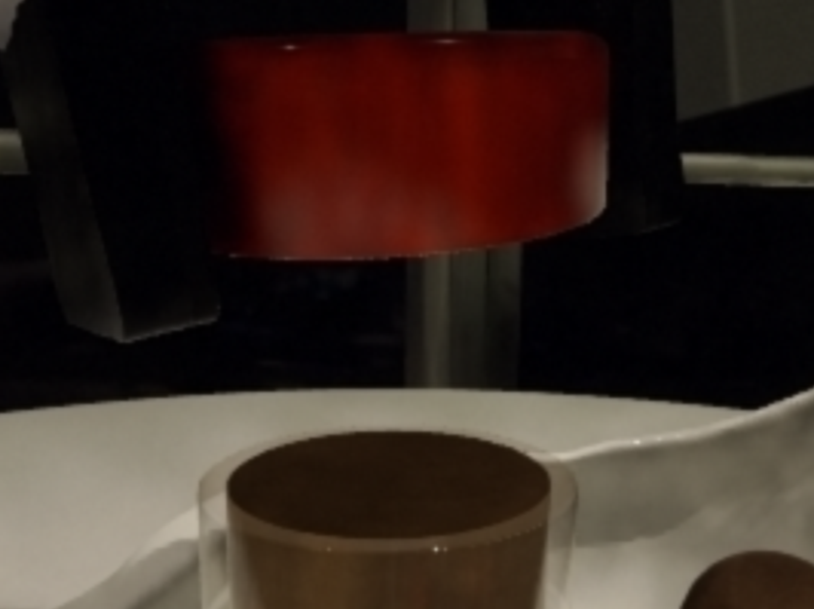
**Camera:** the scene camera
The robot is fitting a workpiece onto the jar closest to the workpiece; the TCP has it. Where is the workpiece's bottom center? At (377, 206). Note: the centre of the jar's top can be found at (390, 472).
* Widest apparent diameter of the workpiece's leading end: 465 px
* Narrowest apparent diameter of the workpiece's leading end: 84 px
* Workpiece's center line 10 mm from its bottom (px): (372, 100)
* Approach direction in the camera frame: [-0.02, 0.99, 0.16]
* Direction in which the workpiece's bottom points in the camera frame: [0.03, 0.94, 0.34]
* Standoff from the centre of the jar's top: 26.8 mm
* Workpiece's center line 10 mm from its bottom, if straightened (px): (378, 101)
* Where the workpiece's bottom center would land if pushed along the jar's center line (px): (376, 468)
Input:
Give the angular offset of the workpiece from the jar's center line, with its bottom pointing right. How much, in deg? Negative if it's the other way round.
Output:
3
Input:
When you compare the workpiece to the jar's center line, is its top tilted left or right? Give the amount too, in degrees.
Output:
3° left
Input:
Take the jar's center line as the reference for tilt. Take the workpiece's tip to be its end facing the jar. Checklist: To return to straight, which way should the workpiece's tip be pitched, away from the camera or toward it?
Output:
The tip should be pitched 10° toward the camera.
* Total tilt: 11°
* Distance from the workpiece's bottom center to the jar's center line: 2.0 mm
